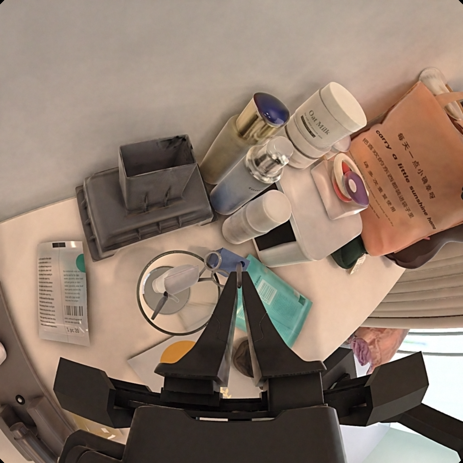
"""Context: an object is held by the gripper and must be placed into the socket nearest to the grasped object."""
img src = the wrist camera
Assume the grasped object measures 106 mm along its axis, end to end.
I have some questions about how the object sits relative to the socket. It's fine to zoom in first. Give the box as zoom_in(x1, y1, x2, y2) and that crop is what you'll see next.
zoom_in(190, 210, 290, 310)
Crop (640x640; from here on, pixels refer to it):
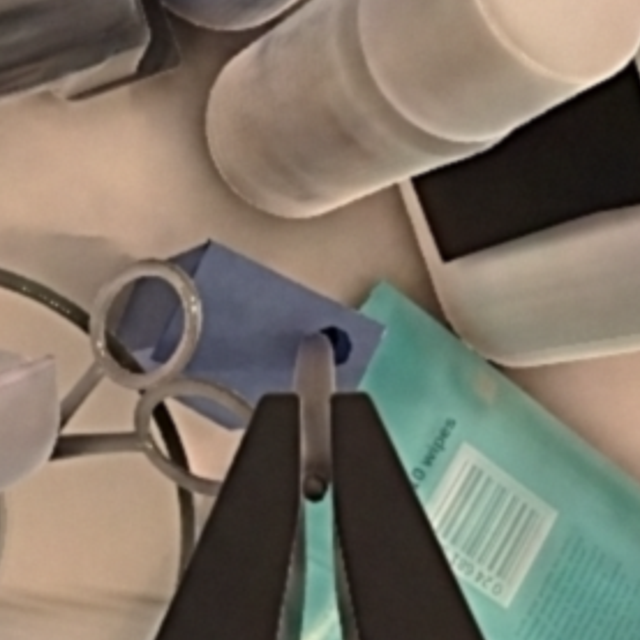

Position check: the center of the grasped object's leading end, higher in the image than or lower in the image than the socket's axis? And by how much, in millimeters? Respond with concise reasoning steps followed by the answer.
Leading end at (316, 346), socket at (332, 346)
Gap along the axis ≈ 2.0 mm
Pushed straight in, it lands at (315, 346)
Its miss has a component of 0.7 px up in the image
Scale that way ≈ 5.89 px/mm
Offset = 0.7 / 5.89 = 0.1 mm
Answer: higher, 0.1 mm

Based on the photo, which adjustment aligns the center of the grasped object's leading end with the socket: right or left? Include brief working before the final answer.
Leading end at (316, 346), socket at (332, 346)
Gap along the axis ≈ 2.0 mm
Pushed straight in, it lands at (315, 346)
Its miss has a component of 17.3 px left
Scale that way ≈ 5.89 px/mm
Offset = 17.3 / 5.89 = 2.9 mm
Answer: right

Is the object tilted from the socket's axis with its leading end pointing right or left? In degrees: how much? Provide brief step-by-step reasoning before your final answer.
Leading end at (316, 346)
50 mm back along its center line: (316, 396)
If it were straight, that would be at (342, 369)
The difference has a component of 25.5 px left
At about 7.49 px/mm, that's 25.5 / 7.49 = 3.4 mm
Its rear end leans asin(3.4 / 50) = 4° that way, so its leading end points right
Answer: right, 4 degrees

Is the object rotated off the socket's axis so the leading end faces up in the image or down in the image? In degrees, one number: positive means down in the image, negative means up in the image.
-4

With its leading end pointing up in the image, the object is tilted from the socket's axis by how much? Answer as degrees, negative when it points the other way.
4

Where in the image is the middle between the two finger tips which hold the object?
(311, 418)

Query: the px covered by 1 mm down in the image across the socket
5.9

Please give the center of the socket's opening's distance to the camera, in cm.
24.3 cm

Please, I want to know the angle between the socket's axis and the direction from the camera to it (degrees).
6 degrees

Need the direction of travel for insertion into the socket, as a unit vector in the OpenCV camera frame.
[-0.03, 0.09, 1.00]
